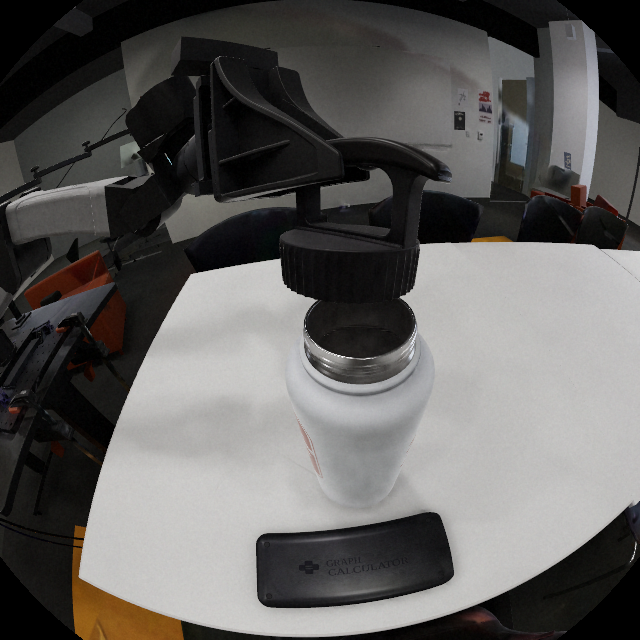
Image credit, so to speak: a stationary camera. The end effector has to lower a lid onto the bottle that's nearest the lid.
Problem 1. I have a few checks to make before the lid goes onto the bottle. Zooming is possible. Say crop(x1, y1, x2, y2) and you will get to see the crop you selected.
crop(170, 70, 490, 390)
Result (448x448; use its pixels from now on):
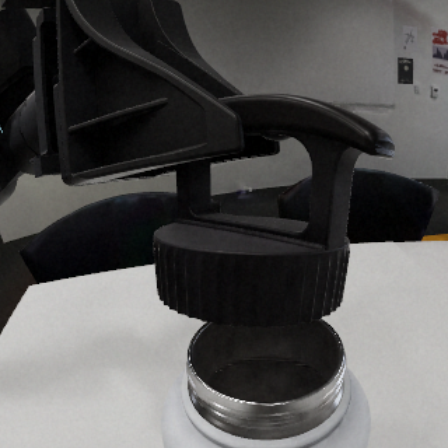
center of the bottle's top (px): (265, 346)
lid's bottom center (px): (250, 289)
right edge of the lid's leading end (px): (340, 293)
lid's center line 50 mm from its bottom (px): (253, 151)
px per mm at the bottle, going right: 2.8
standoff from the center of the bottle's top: 15 mm
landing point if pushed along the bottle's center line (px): (251, 322)
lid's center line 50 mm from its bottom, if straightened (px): (241, 153)
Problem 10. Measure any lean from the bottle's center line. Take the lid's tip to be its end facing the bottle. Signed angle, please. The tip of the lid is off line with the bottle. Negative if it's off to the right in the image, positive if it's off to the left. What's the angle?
4°
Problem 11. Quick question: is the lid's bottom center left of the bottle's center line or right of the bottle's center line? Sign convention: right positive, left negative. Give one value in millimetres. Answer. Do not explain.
-5
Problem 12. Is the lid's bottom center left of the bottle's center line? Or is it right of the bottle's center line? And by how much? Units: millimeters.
left, 5 mm
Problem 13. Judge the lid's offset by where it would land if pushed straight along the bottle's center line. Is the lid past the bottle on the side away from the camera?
Yes
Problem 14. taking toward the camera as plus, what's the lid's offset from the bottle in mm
-15 mm
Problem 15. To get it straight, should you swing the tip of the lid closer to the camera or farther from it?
farther
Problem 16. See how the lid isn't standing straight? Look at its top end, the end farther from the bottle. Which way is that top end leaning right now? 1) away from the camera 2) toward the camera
1
